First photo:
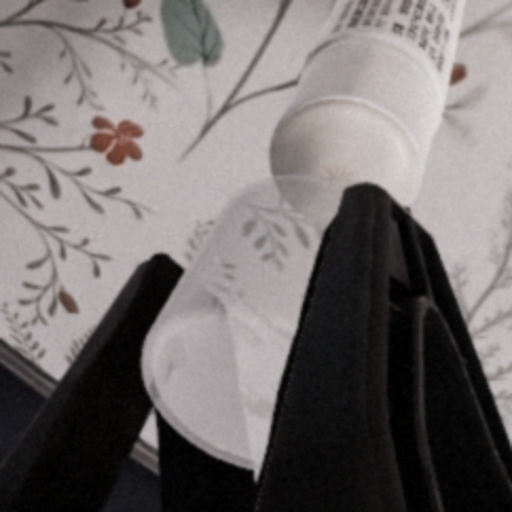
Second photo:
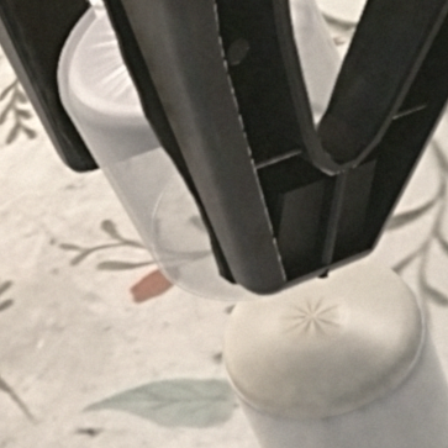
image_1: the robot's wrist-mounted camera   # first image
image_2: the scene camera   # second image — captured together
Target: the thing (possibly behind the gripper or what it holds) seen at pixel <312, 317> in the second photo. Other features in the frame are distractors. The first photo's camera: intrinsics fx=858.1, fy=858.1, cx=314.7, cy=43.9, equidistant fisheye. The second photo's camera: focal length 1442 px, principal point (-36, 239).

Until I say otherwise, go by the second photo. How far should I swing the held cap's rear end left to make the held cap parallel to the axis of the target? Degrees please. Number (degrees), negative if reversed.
-3

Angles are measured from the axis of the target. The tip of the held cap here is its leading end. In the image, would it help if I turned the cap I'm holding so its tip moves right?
No

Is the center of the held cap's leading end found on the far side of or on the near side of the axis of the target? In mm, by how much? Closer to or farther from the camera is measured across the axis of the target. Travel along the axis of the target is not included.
Far side, 0.2 mm

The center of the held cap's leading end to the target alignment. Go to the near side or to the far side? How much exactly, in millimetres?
Near side, 0.2 mm
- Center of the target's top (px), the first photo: (339, 179)
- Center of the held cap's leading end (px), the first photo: (309, 261)
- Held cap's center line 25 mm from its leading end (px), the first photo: (249, 398)
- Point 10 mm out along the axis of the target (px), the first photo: (323, 220)
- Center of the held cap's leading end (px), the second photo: (264, 202)
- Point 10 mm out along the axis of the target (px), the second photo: (289, 260)
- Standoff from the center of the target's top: 19.1 mm
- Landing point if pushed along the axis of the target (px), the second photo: (311, 316)
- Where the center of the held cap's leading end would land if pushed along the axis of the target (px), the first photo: (340, 178)
